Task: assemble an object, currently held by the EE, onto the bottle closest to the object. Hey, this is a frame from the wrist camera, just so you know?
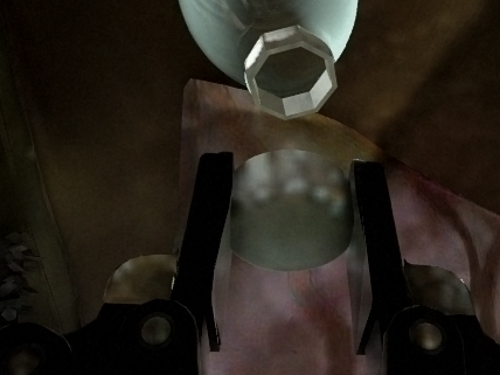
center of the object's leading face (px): [288, 196]
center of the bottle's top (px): [293, 83]
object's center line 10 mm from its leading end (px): [288, 229]
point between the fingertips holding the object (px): [289, 185]
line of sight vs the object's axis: 47°
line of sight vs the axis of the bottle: 35°
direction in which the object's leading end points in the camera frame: [-0.01, -0.73, 0.69]
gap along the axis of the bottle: 32.5 mm
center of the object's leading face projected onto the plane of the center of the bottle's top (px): [272, 111]
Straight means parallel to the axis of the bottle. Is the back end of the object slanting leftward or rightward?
It slants leftward.
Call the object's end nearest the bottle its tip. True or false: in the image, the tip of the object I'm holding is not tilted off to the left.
True
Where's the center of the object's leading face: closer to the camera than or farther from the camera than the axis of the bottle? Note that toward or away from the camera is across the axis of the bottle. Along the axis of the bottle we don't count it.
farther
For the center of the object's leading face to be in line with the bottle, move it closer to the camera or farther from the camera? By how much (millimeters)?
7.8 mm closer
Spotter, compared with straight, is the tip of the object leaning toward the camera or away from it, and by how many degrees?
Away from the camera, 2°
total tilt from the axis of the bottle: 8°
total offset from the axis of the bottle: 10.5 mm
